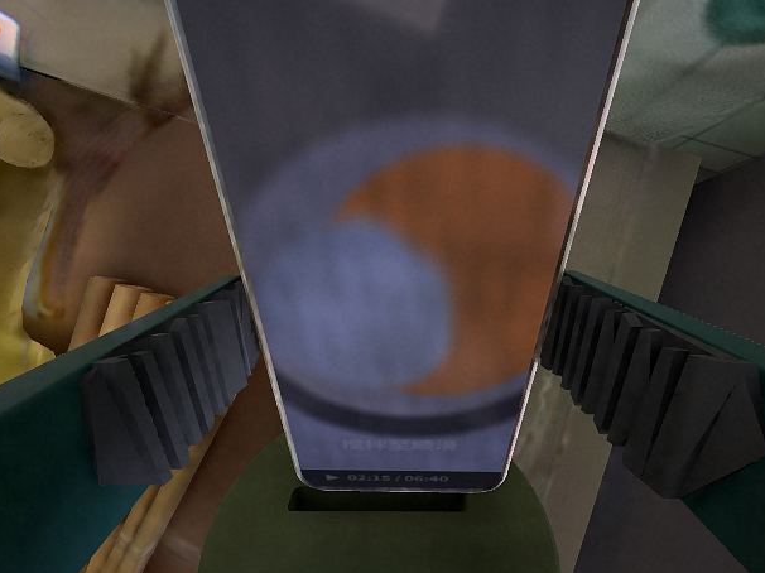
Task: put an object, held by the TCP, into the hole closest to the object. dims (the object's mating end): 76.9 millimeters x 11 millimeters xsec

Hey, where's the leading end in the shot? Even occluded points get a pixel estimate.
(399, 480)
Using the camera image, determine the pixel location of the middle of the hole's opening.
(378, 498)
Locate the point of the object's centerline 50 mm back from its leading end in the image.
(398, 385)
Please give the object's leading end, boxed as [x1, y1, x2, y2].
[314, 466, 485, 495]
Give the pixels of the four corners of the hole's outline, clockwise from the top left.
(294, 486), (464, 486), (471, 511), (285, 511)
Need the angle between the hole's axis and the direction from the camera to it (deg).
39.4 degrees
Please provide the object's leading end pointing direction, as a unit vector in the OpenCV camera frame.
[0.03, 0.88, 0.48]
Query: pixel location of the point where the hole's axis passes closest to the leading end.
(376, 464)
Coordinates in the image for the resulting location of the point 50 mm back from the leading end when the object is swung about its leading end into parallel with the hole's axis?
(397, 367)
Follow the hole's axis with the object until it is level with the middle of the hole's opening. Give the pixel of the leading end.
(399, 516)
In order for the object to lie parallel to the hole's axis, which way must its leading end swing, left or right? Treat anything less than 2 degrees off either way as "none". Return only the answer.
none
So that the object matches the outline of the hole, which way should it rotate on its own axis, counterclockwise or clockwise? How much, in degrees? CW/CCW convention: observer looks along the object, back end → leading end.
counterclockwise, 0.7 degrees
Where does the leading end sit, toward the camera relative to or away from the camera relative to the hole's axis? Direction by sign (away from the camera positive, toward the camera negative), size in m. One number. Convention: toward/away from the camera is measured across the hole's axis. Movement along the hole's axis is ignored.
-0.0081
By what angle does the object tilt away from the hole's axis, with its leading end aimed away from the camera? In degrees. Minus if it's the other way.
11.2
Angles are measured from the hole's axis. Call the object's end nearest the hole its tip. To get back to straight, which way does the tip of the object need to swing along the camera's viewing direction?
Toward the camera
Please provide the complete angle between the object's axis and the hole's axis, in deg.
11.2 degrees
